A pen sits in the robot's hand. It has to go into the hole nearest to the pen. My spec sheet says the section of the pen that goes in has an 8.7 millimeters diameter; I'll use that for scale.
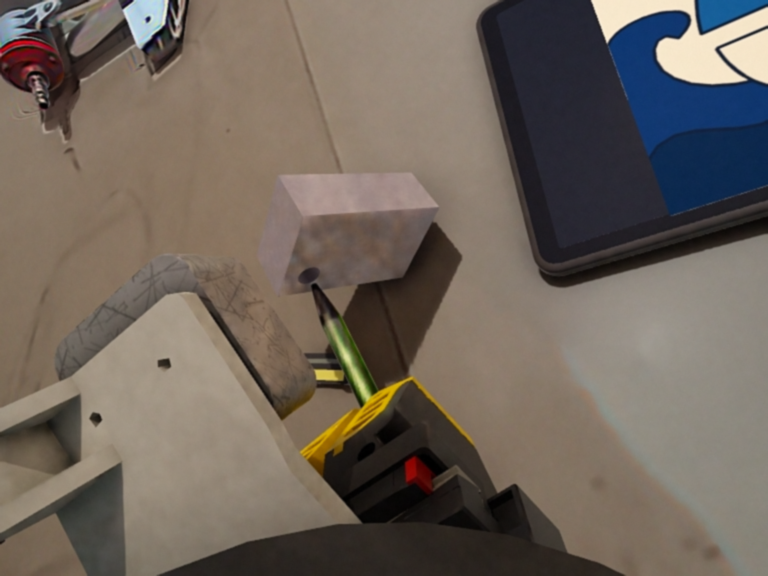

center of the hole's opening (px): (309, 275)
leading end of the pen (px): (313, 283)
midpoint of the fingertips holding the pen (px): (375, 412)
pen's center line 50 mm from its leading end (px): (358, 376)
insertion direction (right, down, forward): [-0.47, -0.72, 0.51]
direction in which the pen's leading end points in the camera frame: [-0.44, -0.77, 0.46]
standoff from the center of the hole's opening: 5 mm
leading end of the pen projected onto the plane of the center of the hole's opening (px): (308, 276)
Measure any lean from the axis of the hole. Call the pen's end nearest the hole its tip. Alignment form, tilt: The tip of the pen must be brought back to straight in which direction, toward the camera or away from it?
The tip must be brought back 3° away from the camera.
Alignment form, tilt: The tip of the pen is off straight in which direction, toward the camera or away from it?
The tip is off straight by 3° toward the camera.
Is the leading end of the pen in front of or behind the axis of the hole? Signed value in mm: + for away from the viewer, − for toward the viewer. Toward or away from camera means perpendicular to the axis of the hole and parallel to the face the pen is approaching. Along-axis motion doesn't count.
0
